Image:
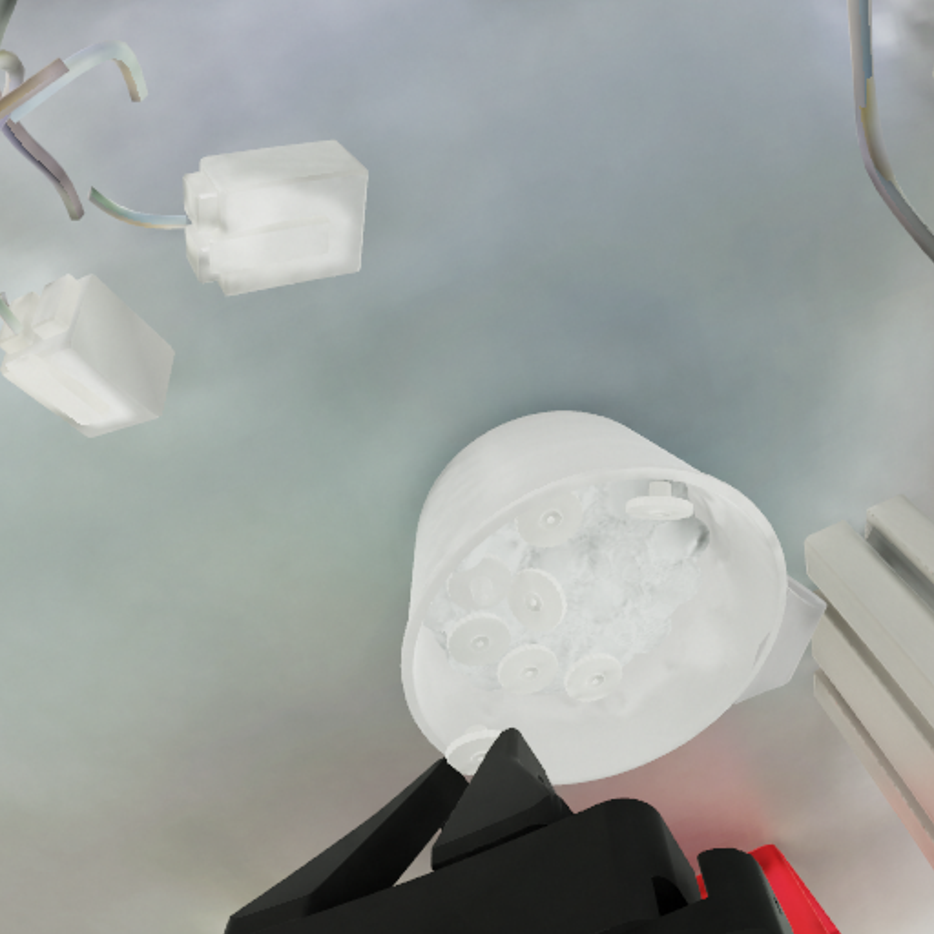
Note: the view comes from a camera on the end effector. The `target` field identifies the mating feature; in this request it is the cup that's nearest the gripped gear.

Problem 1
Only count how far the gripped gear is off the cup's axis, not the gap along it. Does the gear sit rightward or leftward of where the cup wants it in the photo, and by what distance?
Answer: Leftward, 34.5 mm
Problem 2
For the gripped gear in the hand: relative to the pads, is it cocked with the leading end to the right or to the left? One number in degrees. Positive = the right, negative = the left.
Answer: +1
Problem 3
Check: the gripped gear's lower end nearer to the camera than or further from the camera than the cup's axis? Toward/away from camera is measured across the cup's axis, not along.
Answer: Further
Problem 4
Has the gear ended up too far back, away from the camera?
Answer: Yes
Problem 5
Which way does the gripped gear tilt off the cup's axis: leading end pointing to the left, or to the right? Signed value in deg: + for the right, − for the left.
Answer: +4
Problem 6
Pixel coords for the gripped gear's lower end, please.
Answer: (475, 731)
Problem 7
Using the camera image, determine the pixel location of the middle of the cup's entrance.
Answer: (606, 650)
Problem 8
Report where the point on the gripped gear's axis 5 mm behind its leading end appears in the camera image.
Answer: (479, 749)
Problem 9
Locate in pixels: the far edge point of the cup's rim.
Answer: (638, 762)
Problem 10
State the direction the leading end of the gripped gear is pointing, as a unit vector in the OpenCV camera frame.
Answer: [-0.18, -0.64, 0.75]
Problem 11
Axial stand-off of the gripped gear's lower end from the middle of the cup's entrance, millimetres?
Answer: 3.6 mm
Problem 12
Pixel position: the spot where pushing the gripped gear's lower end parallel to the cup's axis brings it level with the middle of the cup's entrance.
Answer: (472, 720)
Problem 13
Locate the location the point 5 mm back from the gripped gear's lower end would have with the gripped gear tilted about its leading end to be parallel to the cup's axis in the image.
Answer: (480, 746)
